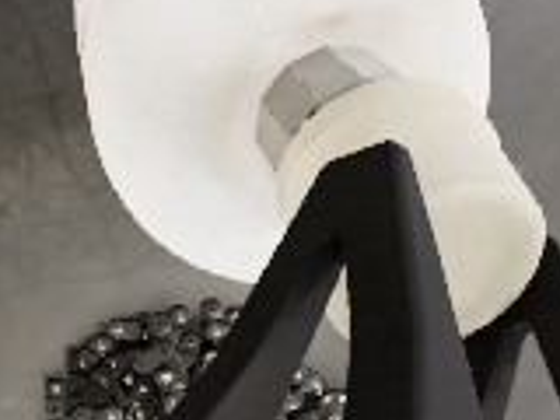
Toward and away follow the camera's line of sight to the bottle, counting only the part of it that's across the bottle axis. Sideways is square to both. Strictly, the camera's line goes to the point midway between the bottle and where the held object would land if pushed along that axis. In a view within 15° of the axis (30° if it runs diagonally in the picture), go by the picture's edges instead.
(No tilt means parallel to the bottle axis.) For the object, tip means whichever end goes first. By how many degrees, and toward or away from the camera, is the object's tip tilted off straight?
9 degrees, toward the camera.
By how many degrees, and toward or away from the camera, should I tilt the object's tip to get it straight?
9 degrees, away from the camera.
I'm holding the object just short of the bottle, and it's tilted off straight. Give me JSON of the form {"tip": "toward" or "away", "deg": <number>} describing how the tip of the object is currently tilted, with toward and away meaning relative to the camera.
{"tip": "toward", "deg": 9}
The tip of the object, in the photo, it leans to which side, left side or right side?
right
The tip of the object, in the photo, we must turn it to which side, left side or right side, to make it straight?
left
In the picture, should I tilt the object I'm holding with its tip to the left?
Yes
